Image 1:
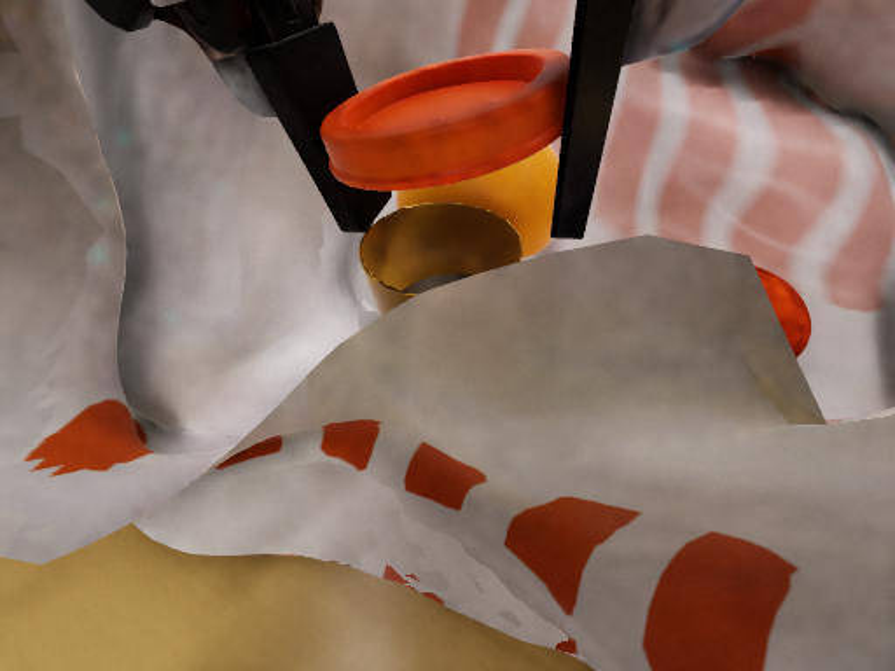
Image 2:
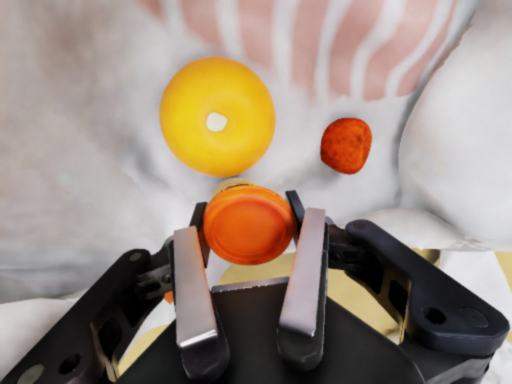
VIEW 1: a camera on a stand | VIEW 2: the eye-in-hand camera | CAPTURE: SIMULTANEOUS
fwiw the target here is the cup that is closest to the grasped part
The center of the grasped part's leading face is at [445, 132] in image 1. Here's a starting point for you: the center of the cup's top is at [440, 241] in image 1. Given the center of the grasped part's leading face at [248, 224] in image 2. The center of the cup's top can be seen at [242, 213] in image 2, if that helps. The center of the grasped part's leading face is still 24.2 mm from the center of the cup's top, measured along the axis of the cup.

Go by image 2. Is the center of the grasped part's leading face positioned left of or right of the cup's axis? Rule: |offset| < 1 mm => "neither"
Right

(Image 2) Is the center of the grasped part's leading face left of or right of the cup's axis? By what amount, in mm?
Right, 1.5 mm

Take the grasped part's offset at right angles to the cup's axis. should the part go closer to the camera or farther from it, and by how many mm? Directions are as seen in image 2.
farther from the camera, 4.5 mm
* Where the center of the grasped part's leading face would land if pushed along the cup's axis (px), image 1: [448, 232]
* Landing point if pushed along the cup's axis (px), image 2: [243, 207]
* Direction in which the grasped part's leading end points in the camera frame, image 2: [-0.03, -0.44, 0.90]
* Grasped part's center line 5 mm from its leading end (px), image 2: [248, 229]
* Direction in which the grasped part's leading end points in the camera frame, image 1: [0.21, 0.60, 0.77]
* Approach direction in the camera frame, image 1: [0.03, 0.62, 0.78]

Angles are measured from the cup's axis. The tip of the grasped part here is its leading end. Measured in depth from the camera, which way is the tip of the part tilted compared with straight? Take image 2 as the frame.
Toward the camera

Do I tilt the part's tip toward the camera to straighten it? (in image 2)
No.
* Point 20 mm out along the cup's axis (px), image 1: [435, 161]

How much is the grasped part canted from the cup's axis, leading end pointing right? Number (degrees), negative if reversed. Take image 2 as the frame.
+10

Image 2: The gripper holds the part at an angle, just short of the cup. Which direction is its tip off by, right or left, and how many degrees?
Right, 10 degrees
